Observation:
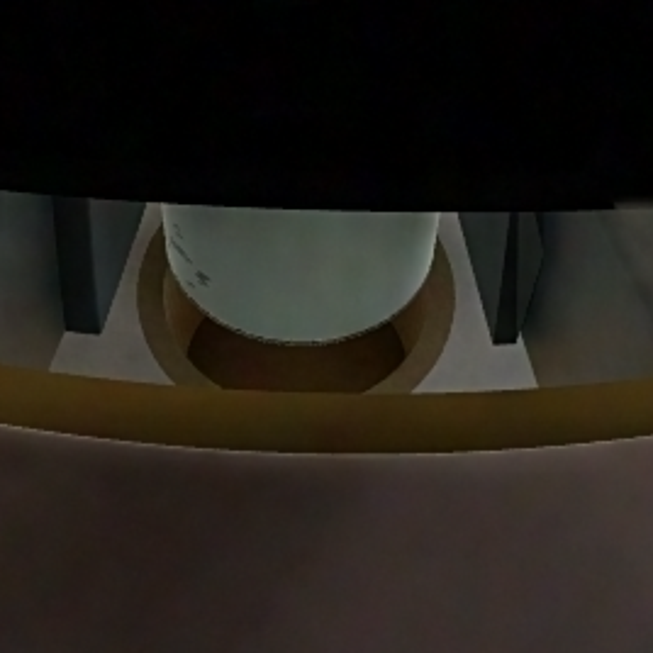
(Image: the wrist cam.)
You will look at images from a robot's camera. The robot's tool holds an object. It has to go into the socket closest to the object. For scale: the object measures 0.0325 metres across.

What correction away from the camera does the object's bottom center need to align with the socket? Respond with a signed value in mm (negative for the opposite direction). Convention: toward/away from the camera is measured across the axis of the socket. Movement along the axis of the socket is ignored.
-3.2
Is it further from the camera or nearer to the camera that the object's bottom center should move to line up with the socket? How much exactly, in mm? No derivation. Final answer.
Nearer, 3.2 mm
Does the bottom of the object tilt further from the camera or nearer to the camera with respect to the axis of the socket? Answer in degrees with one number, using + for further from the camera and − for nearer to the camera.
-11
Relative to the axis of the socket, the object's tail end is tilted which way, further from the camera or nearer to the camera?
Further
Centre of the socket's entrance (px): (296, 288)
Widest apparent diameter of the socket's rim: 265 px
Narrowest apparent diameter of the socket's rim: 225 px
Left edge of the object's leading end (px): (167, 240)
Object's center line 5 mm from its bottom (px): (300, 219)
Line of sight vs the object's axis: 41°
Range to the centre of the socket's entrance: 12.3 cm
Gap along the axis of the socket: 5.8 mm
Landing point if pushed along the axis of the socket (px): (299, 266)
